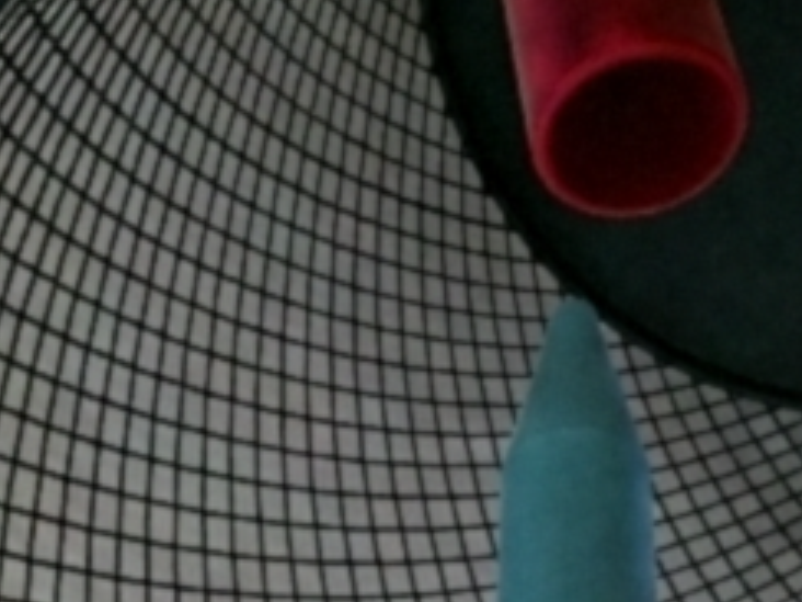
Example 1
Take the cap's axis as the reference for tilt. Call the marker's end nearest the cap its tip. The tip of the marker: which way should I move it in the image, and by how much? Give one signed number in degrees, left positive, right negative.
9.9°
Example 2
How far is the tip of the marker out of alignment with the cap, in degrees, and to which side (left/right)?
9.9 degrees, right
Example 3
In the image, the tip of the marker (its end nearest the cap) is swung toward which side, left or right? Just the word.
right
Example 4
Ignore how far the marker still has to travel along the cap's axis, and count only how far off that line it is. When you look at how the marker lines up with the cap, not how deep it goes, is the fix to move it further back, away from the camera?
No
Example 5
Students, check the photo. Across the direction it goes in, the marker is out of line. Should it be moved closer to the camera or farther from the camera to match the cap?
Closer
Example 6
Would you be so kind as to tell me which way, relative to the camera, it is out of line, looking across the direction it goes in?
Away from the camera
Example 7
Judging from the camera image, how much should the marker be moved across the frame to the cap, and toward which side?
7.9 mm toward the right
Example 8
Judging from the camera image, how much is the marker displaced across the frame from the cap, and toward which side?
7.9 mm toward the left
